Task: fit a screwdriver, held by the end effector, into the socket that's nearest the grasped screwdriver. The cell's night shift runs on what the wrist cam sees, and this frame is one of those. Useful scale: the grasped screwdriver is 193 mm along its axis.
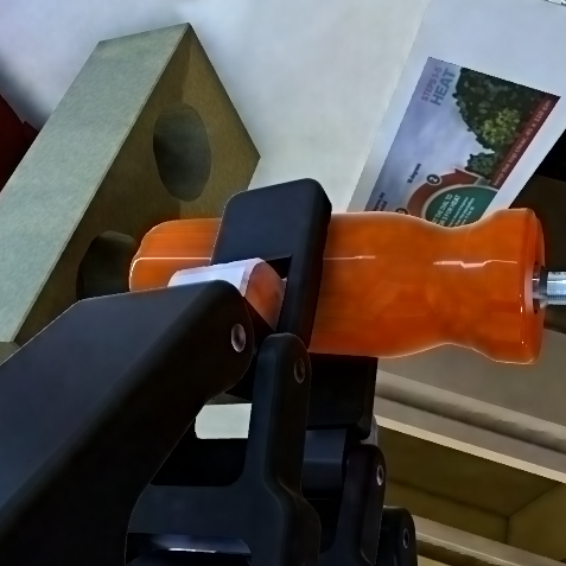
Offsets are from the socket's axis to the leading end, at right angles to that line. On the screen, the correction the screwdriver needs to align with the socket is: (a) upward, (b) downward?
(b) downward
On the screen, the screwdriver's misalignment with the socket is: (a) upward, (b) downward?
(a) upward
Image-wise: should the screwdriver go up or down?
Down
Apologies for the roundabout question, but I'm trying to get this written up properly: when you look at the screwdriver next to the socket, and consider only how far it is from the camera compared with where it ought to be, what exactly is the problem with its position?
It's too close to the camera
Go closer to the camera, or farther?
Farther.
